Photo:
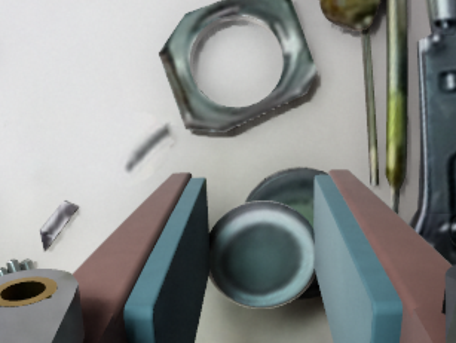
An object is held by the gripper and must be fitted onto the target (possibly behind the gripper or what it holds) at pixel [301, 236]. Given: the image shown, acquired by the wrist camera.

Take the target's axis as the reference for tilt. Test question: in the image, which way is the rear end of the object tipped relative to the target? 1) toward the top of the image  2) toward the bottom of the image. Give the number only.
2
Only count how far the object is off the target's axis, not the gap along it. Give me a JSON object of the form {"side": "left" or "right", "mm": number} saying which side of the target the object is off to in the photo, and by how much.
{"side": "left", "mm": 10}
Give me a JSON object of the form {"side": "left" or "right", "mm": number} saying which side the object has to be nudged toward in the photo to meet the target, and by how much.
{"side": "right", "mm": 10}
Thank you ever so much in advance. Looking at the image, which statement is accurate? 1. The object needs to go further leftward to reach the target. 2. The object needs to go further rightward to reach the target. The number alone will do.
2
